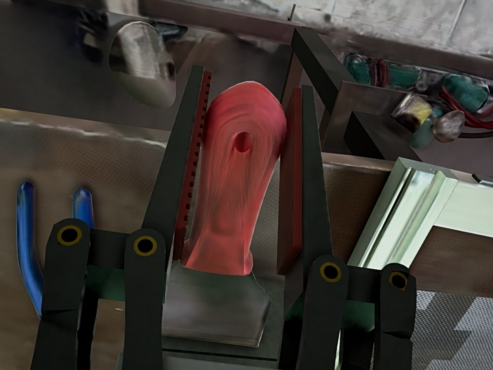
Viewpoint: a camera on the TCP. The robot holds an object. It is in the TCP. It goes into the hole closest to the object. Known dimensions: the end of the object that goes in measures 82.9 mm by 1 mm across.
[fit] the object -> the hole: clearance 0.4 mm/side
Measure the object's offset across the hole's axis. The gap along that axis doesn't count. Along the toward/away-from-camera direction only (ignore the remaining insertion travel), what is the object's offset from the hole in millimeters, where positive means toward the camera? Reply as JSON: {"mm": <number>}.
{"mm": -6.2}

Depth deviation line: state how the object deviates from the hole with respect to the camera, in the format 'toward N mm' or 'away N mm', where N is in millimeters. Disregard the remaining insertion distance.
away 6.2 mm

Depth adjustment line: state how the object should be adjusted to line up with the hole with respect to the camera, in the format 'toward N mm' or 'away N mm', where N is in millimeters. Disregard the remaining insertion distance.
toward 6.2 mm

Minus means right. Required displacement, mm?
-16.3 mm

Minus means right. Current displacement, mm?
16.3 mm

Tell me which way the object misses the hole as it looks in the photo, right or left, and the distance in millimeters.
Left, 16.3 millimeters

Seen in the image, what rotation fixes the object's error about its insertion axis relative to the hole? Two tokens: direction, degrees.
anticlockwise 2
